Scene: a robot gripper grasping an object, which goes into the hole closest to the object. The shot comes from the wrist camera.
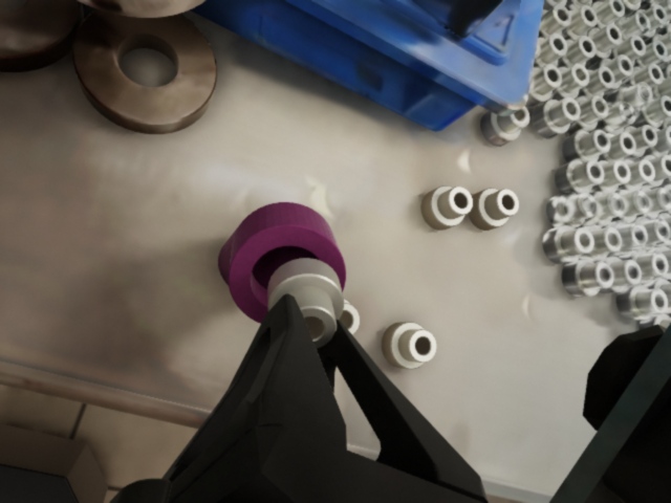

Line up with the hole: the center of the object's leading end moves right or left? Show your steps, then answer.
Leading end at [304, 289], hole at [288, 279]
Gap along the axis ≈ 10.7 mm
Pushed straight in, it lands at [301, 276]
Its miss has a component of 13.7 px right
Scale that way ≈ 2.35 px/mm
Offset = 13.7 / 2.35 = 5.8 mm
=> Left
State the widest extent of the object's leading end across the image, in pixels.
72
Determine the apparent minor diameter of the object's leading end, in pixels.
60
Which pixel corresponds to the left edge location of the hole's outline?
[250, 286]
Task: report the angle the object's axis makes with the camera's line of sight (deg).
34
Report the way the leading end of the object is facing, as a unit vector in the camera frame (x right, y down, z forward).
[-0.14, -0.48, 0.87]
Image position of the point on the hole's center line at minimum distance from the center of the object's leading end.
[290, 292]
